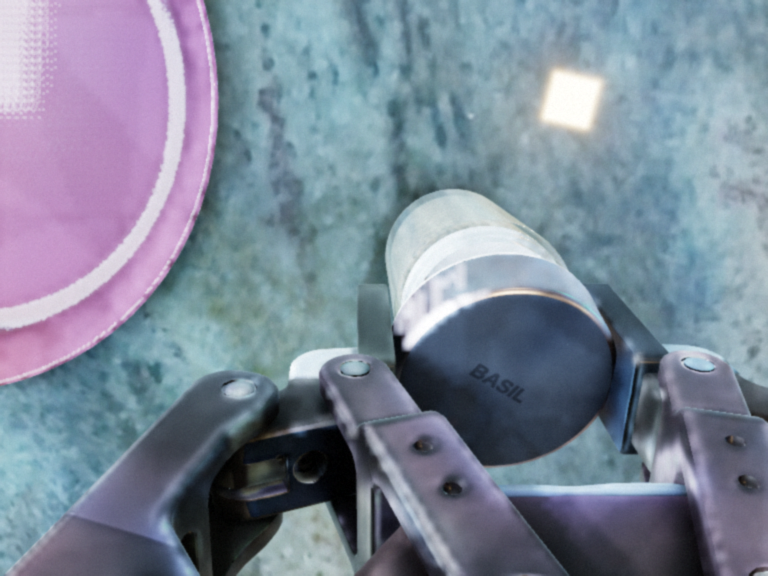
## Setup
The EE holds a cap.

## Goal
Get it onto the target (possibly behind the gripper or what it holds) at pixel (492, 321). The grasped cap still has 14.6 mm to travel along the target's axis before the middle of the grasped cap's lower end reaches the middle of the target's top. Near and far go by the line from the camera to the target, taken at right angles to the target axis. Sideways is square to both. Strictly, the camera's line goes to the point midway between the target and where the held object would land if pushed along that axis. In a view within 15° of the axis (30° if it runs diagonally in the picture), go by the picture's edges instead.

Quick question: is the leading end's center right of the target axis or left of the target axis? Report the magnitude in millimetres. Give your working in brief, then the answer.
Leading end at [492, 344], target at [492, 321]
Gap along the axis ≈ 14.6 mm
Pushed straight on, it lands at [482, 324]
Its miss has a component of 10.2 px left
Scale that way ≈ 4.4 px/mm
Offset = 10.2 / 4.4 = 2.3 mm
=> left, 2.3 mm

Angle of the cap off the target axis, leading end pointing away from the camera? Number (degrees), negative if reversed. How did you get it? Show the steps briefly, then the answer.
If it were straight, the cap would be seen about 20° from end-on
It's seen about 38° from end-on
Its rear end leans 38 - 20 = 18° away from the camera, so its leading end points toward the camera
=> -18

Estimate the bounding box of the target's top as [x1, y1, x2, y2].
[404, 235, 578, 402]

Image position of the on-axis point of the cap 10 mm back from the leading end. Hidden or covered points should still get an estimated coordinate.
[503, 373]

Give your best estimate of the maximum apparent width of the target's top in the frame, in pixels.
175 px

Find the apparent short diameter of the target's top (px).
166 px

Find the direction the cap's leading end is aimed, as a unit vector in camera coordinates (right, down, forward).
[-0.09, -0.51, 0.85]

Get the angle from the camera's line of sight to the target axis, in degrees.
19°

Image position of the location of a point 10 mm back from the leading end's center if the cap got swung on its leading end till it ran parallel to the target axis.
[501, 360]

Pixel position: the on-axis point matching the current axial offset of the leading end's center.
[503, 341]
